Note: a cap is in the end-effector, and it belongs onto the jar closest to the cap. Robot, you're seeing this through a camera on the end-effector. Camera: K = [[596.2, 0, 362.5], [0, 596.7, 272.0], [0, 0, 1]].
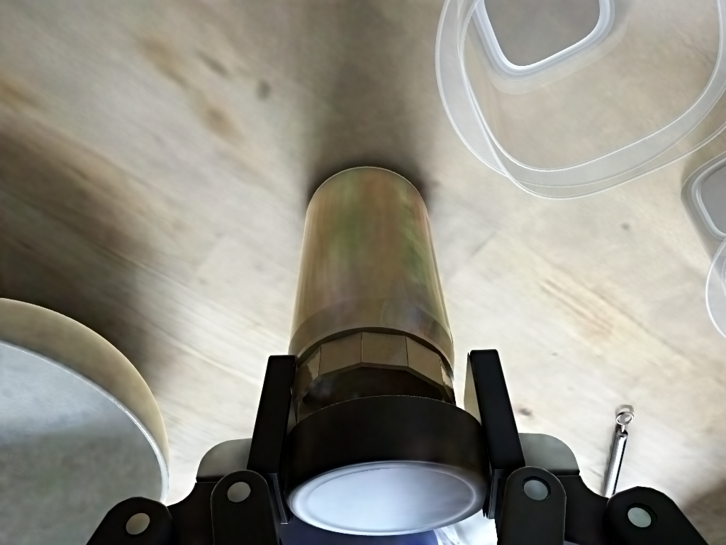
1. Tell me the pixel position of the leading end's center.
[385, 442]
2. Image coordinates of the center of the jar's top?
[372, 423]
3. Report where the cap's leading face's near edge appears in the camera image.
[385, 390]
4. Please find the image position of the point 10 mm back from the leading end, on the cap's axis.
[387, 482]
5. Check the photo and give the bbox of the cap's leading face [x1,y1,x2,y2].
[287, 390, 483, 483]
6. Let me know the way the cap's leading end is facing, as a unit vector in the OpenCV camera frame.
[-0.03, -0.73, 0.68]
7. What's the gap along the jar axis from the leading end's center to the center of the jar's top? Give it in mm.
5.9 mm
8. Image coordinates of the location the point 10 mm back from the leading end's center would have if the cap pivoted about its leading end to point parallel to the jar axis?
[386, 477]
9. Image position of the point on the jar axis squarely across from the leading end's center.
[372, 442]
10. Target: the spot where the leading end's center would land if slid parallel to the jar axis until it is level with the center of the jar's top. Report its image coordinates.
[384, 423]
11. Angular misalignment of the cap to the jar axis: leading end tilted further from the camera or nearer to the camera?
Nearer
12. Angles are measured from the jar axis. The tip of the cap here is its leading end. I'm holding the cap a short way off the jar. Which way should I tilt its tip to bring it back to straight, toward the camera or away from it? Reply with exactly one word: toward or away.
away
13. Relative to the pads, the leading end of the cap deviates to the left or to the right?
Left
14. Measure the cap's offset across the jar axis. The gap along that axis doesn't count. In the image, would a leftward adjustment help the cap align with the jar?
Yes
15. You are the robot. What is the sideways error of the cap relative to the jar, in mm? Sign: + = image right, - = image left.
+3.1 mm
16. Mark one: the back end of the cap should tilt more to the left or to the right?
left
